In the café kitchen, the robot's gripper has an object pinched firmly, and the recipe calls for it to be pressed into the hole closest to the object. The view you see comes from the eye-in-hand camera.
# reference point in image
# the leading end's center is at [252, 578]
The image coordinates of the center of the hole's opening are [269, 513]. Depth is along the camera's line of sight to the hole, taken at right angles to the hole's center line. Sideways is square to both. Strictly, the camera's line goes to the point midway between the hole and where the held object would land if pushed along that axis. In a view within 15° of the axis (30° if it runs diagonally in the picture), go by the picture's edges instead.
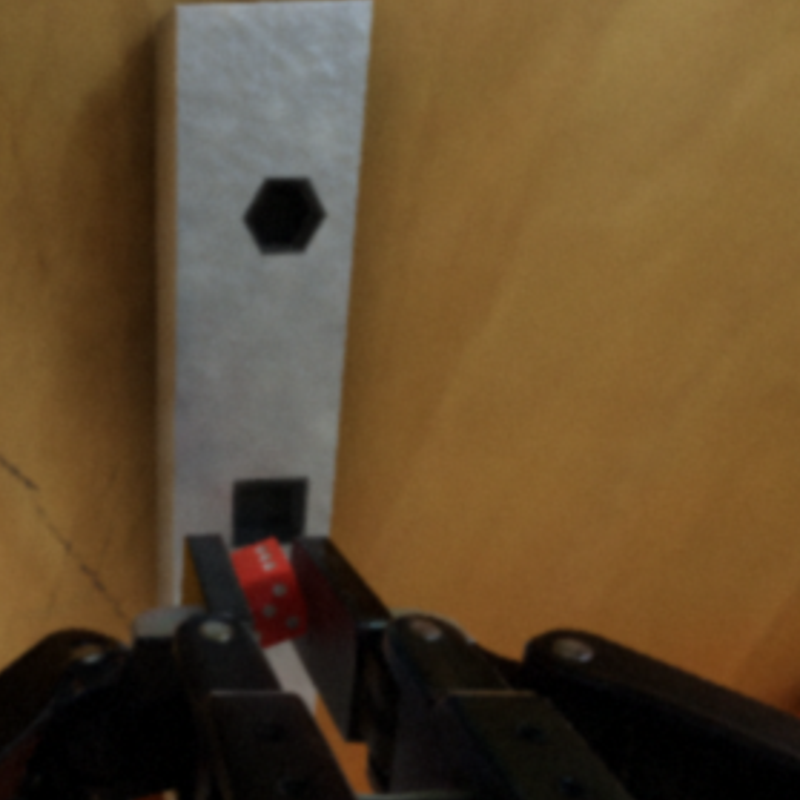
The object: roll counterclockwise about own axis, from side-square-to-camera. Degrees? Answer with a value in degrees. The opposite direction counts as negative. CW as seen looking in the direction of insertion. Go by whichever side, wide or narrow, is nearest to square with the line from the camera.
-1
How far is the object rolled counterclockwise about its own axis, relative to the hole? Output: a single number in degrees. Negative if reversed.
+21
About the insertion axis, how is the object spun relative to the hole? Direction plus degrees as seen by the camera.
CCW 21°
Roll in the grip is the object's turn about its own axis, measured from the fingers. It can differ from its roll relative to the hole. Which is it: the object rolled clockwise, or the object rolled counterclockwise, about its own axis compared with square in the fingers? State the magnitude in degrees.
counterclockwise, 23°
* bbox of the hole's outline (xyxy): [234, 479, 305, 545]
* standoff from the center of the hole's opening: 20.2 mm
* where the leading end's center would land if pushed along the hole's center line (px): [230, 531]
